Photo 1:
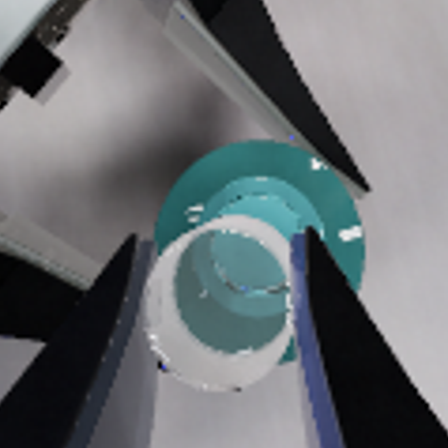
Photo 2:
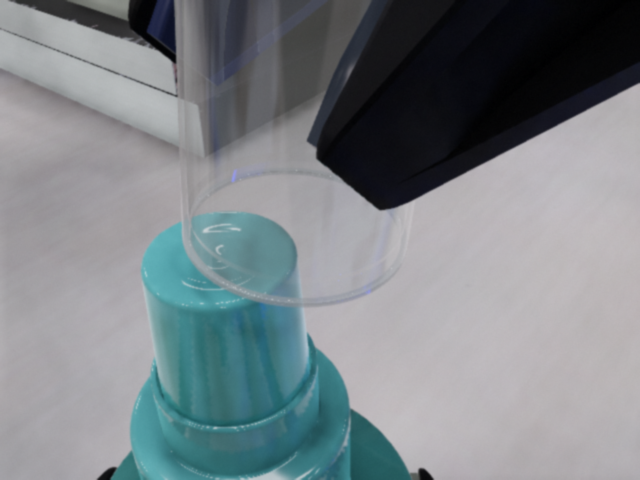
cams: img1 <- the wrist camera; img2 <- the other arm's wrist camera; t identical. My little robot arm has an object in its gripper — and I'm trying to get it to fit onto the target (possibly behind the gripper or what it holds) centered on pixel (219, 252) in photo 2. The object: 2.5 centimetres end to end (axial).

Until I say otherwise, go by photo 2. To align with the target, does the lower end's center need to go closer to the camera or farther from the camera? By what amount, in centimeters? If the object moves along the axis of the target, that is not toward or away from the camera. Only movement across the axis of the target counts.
Closer, 0.03 cm

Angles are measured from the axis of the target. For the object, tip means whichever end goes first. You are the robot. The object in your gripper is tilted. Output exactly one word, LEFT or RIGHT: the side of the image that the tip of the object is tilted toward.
LEFT

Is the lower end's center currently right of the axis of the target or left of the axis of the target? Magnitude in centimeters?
Right, 0.72 cm
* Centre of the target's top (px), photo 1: [257, 241]
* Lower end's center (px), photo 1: [235, 285]
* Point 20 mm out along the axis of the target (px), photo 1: [255, 238]
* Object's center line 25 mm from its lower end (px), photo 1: [218, 306]
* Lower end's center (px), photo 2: [296, 229]
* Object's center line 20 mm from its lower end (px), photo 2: [311, 8]
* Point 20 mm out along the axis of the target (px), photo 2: [192, 38]
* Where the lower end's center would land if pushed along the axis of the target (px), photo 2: [296, 245]
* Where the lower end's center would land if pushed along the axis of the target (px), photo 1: [236, 284]
